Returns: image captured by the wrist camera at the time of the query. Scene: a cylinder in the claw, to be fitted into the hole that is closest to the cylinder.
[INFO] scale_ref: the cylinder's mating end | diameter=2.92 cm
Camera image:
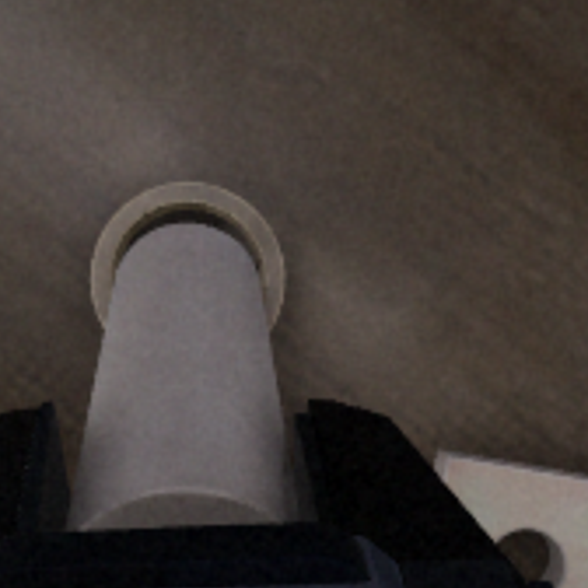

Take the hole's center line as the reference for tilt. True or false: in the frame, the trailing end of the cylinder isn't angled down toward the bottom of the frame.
False
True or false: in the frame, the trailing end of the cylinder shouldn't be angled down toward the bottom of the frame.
True
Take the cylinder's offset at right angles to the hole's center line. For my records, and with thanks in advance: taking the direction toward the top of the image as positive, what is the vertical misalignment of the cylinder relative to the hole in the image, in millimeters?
-3 mm
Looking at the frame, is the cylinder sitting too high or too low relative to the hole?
Too low
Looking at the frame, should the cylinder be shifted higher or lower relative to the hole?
Higher
